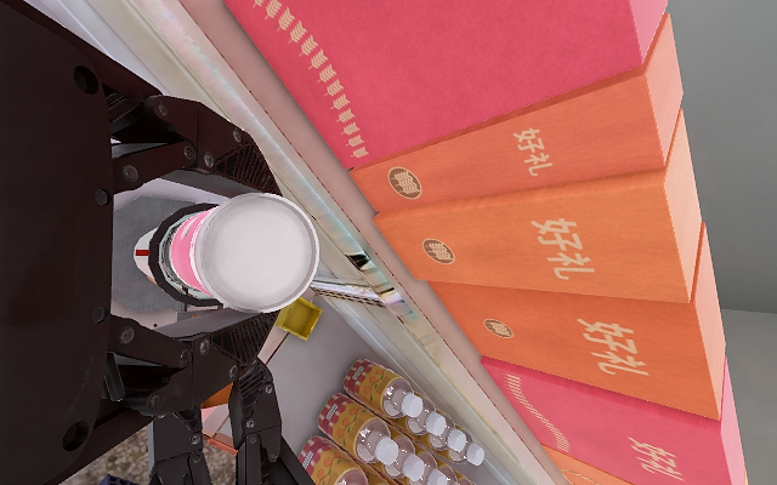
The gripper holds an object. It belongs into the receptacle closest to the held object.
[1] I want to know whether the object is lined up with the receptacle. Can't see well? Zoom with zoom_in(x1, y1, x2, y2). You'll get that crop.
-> zoom_in(100, 150, 300, 350)
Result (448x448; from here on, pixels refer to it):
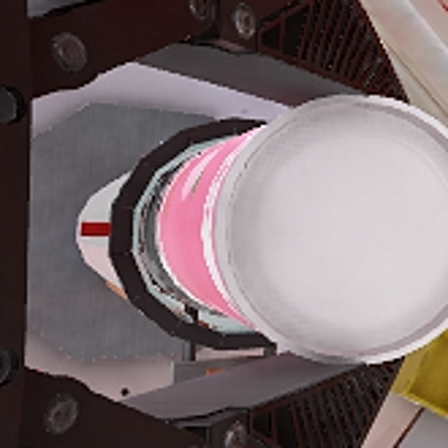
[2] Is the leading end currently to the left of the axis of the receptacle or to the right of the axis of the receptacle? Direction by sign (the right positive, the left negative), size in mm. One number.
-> 2.8
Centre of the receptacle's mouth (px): [251, 234]
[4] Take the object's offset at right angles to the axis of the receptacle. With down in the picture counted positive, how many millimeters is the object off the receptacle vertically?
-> -2.5 mm
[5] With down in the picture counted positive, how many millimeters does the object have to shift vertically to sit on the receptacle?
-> 2.5 mm
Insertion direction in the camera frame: [-0.64, 0.02, 0.77]
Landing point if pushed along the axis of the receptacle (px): [261, 226]
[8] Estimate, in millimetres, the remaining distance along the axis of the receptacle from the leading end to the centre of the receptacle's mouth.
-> Unclear from nearly end-on: about 0 to 23 mm. A look from the side would help.
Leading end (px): [261, 226]
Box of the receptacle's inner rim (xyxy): [134, 136, 350, 330]
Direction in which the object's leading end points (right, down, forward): [-0.63, 0.02, 0.77]
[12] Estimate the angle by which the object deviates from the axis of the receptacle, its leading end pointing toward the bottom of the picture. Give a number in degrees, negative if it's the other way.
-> 0
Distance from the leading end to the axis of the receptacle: 3.8 mm
